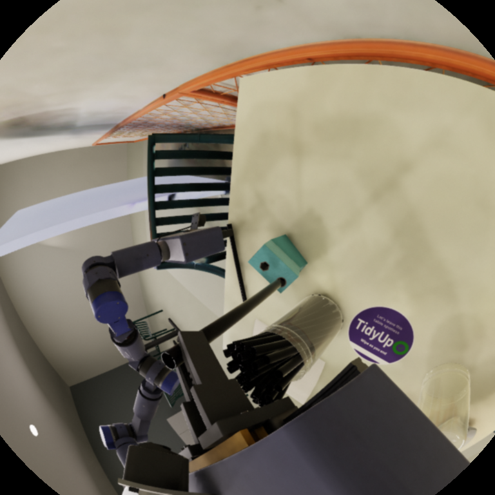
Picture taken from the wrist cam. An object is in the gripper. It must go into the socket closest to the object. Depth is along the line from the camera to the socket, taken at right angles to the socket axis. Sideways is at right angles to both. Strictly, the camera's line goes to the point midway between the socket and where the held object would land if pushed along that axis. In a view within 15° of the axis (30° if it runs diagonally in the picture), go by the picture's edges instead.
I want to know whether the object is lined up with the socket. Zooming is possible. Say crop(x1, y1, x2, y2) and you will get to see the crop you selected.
crop(220, 240, 320, 340)
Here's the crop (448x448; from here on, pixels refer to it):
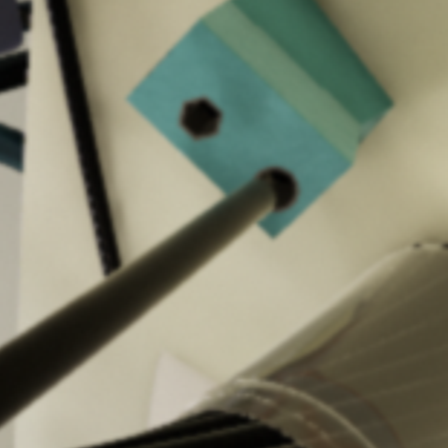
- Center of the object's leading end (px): (257, 197)
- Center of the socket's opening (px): (275, 189)
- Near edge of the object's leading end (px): (265, 181)
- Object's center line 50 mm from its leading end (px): (197, 243)
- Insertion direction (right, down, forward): [0.29, -0.16, 0.94]
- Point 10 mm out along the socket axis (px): (270, 199)
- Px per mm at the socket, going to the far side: 2.8

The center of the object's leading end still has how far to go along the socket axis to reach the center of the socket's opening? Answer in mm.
Can't tell exactly at this size: about 17 to 50 mm. A closer look would help.
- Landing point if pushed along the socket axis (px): (271, 167)

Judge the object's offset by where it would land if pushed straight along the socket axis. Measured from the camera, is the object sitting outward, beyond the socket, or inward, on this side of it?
Inward

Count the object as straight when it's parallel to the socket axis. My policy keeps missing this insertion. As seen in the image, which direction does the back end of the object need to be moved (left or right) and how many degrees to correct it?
Right, 10 degrees

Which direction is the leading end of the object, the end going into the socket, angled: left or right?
right

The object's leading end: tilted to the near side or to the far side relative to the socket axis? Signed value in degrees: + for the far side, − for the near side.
1

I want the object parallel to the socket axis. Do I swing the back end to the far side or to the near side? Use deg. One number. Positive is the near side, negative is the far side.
-1
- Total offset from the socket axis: 7.6 mm
